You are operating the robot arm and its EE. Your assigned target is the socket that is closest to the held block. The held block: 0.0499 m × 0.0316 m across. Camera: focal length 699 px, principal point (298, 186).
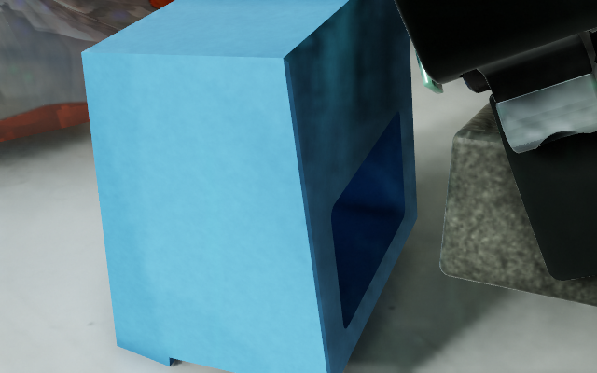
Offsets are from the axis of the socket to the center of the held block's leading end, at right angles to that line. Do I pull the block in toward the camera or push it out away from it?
Push it out away from the camera, 1.4 mm.
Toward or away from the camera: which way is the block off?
Toward the camera
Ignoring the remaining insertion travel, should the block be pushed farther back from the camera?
Yes.
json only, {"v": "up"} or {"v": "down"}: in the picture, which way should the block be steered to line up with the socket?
{"v": "down"}
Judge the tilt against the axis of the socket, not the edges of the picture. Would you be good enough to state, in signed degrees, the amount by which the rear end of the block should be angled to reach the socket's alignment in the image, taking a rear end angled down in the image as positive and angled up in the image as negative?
-3°
